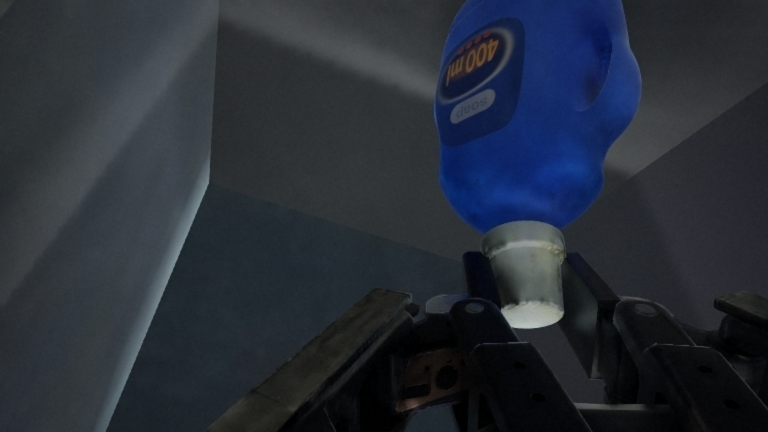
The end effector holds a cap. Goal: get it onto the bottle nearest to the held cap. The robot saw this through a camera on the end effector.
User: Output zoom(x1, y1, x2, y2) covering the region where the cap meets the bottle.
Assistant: zoom(440, 170, 590, 320)
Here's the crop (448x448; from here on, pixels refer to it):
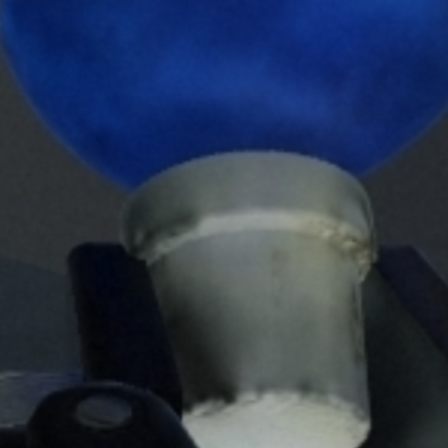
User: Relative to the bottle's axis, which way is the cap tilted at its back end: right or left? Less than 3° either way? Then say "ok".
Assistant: Right
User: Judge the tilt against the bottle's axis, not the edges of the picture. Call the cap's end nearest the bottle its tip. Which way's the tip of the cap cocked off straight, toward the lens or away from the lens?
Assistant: Away
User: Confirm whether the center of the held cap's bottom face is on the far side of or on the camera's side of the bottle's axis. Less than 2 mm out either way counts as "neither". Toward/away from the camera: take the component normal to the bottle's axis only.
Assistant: neither
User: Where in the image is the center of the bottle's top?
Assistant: (244, 183)
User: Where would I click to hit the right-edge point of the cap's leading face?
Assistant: (369, 207)
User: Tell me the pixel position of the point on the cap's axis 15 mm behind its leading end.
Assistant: (255, 344)
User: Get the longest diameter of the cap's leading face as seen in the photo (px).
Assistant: 251
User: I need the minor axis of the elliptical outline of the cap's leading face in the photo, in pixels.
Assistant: 124
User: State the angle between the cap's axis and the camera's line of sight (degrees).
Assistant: 59.6
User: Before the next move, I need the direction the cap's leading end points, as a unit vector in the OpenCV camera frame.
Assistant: [0.05, -0.83, 0.55]
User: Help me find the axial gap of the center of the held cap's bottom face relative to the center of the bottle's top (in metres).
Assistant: 0.0037
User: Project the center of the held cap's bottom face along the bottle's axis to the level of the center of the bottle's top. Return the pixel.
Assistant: (242, 184)
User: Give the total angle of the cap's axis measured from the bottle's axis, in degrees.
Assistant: 7.0
